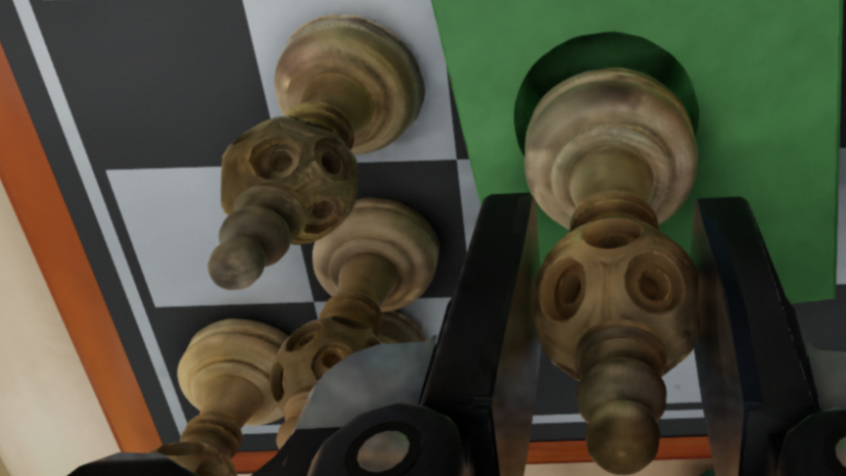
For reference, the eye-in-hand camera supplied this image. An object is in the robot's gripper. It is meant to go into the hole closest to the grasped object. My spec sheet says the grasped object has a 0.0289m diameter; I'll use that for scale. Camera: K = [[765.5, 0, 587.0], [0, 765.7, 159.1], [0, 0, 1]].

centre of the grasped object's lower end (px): (609, 141)
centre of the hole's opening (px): (606, 120)
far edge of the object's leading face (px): (617, 211)
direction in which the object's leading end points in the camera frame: [-0.01, -0.48, 0.88]
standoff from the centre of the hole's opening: 0.3 mm
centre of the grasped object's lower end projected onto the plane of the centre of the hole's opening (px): (609, 140)
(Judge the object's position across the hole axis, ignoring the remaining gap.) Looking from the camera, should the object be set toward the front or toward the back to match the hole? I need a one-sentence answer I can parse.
It should be set toward the front.
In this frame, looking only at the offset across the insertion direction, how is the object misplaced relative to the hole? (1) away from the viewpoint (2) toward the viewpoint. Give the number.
1
